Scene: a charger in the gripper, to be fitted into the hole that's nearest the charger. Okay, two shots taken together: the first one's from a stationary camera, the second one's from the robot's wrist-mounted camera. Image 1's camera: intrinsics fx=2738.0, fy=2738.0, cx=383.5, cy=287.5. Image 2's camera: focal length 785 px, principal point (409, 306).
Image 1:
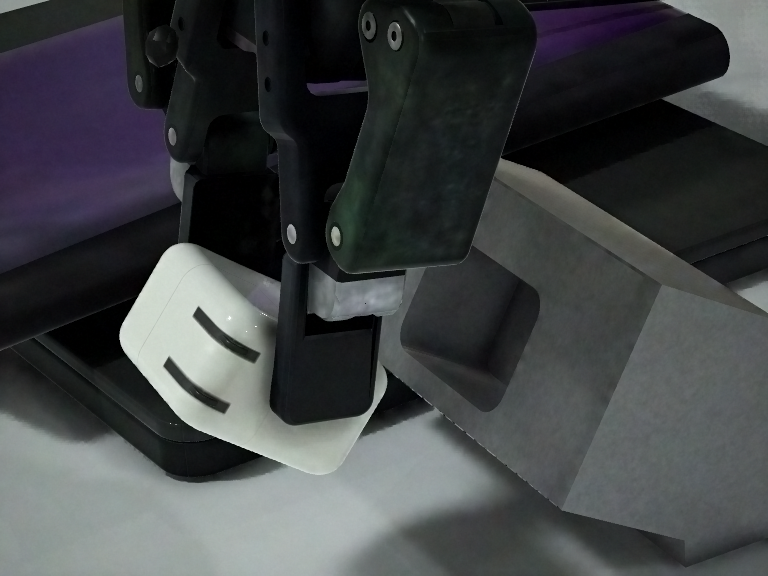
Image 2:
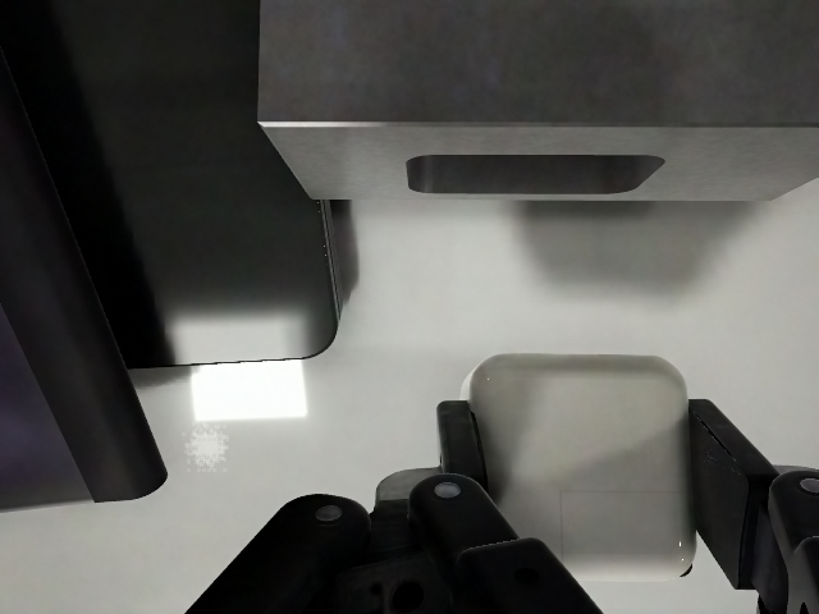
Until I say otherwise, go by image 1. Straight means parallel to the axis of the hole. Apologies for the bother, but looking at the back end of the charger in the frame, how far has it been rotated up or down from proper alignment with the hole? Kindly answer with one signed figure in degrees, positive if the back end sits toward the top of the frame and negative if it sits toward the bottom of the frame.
+7°

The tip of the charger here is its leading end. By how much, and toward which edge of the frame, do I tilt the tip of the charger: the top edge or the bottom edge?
7° toward the top edge

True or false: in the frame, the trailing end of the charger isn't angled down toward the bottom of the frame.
True

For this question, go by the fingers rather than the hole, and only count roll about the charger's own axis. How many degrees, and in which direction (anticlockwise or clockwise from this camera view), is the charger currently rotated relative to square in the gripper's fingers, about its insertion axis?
3°, clockwise

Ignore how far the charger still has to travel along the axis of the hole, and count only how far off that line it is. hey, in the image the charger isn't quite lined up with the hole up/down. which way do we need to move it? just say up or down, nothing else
up

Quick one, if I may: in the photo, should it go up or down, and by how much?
Up, 24 mm

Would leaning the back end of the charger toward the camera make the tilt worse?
Yes

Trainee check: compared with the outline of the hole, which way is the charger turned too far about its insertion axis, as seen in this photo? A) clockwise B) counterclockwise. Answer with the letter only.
A

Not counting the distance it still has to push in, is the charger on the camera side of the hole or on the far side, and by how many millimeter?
On the camera side, 6 mm.

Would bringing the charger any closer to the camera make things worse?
Yes

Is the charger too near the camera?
Yes
